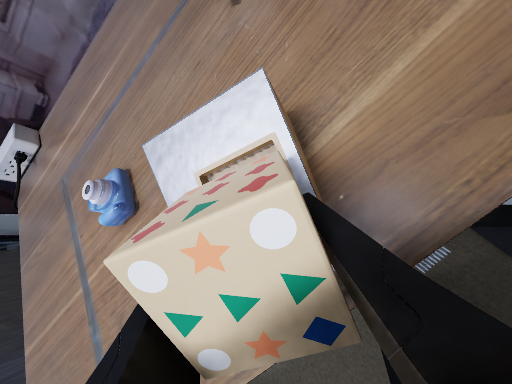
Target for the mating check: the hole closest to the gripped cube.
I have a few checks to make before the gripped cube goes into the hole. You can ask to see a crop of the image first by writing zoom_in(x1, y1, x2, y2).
zoom_in(100, 40, 380, 320)
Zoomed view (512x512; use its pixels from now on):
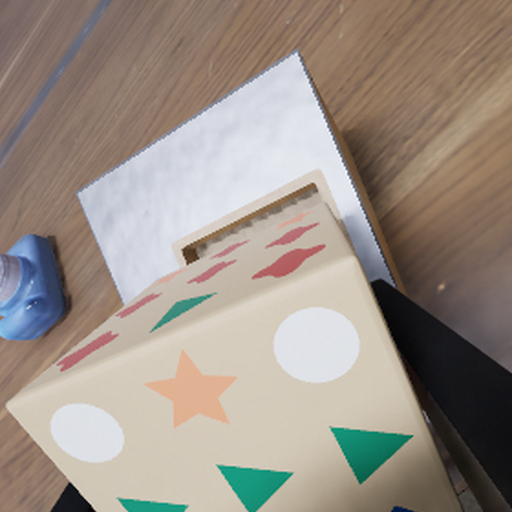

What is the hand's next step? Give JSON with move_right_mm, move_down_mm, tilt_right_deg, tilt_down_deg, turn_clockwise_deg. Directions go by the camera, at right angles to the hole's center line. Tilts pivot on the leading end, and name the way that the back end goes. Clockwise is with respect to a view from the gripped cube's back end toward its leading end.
{"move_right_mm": -7.2, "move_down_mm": -6.6, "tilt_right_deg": -13, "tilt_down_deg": -12, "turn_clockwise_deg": -1}
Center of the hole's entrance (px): (273, 290)
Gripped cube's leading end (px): (278, 321)
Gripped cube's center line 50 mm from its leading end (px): (258, 450)
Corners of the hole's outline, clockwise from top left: (180, 248), (314, 180), (381, 339), (238, 385)
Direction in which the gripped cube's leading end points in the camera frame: [0.05, -0.33, 0.94]
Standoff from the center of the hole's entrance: 17.4 mm
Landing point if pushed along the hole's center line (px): (292, 309)
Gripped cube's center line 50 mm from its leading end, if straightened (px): (192, 393)
